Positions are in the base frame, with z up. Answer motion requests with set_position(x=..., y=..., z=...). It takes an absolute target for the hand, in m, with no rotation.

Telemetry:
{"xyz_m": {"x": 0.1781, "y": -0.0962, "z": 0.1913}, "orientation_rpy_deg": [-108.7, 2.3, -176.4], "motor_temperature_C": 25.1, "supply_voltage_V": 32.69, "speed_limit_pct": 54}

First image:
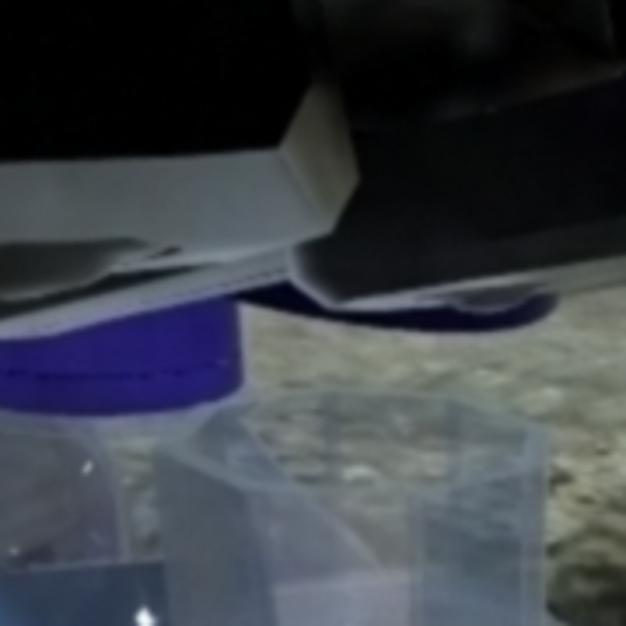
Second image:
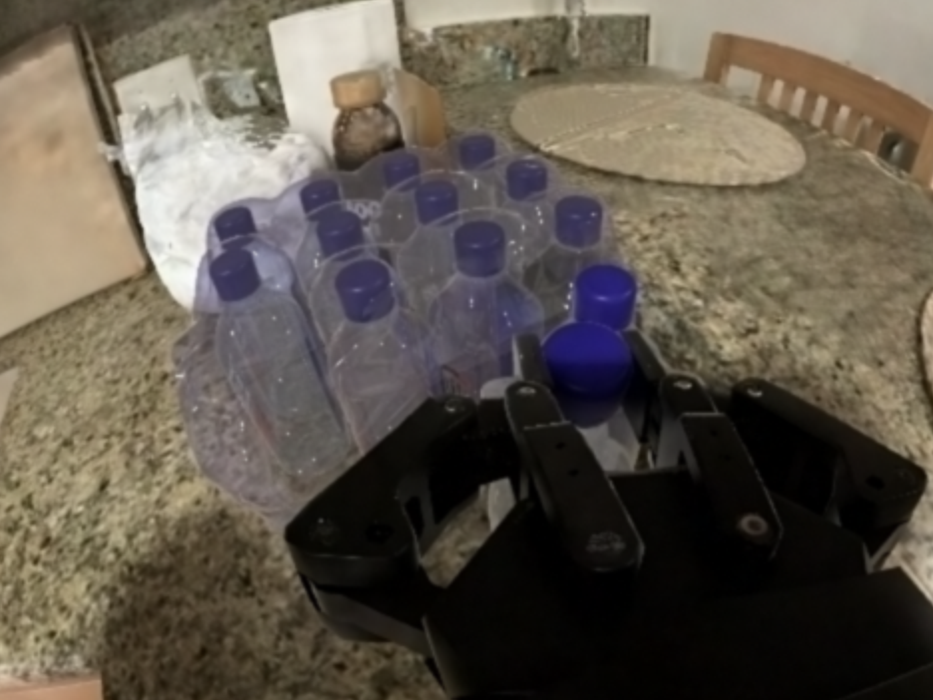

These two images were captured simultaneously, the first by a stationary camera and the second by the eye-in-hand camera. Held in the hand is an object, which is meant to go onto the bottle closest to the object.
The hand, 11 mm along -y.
set_position(x=0.1781, y=-0.1072, z=0.1913)
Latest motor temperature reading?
25.1 C
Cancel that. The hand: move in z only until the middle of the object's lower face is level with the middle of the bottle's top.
set_position(x=0.1781, y=-0.0962, z=0.1805)
